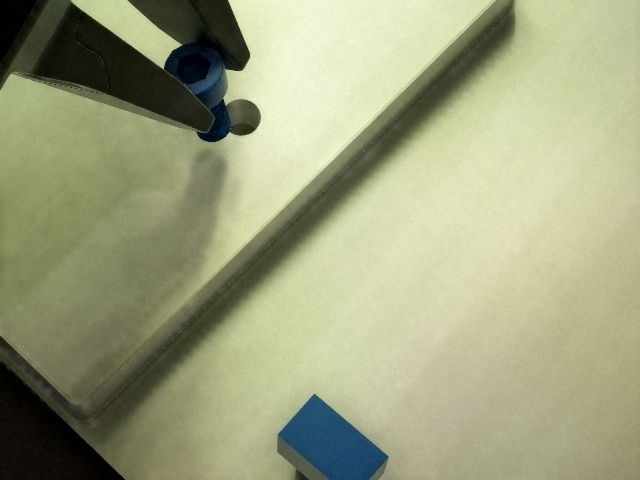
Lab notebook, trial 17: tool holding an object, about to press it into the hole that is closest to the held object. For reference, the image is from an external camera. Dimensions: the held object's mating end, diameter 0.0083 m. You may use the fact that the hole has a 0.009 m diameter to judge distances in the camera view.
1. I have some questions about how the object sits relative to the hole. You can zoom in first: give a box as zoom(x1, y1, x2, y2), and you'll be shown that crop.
zoom(100, 20, 290, 210)
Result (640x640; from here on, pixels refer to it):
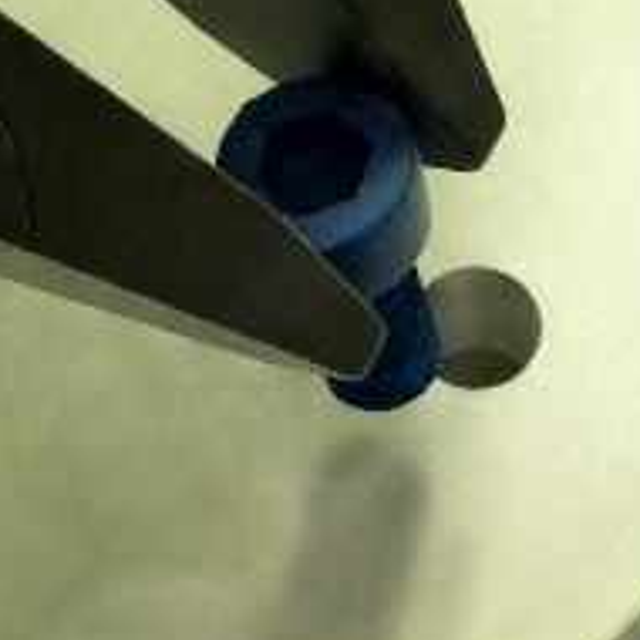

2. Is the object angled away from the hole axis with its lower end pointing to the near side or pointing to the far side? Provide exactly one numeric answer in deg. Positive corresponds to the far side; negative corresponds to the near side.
-4

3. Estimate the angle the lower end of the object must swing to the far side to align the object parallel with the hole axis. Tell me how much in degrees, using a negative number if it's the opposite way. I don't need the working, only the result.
4

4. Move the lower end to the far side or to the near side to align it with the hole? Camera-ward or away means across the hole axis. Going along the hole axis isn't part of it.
far side

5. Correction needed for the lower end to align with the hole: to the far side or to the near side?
far side
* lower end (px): [383, 359]
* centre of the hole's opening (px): [475, 327]
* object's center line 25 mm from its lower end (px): [321, 186]
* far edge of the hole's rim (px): [472, 267]
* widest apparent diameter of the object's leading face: 122 px
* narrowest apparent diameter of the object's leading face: 108 px
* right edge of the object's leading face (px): [444, 352]
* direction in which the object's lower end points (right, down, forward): [0.10, 0.38, 0.92]
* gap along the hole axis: 7 mm
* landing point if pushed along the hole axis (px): [385, 396]
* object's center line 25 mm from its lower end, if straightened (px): [371, 204]
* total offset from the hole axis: 8 mm
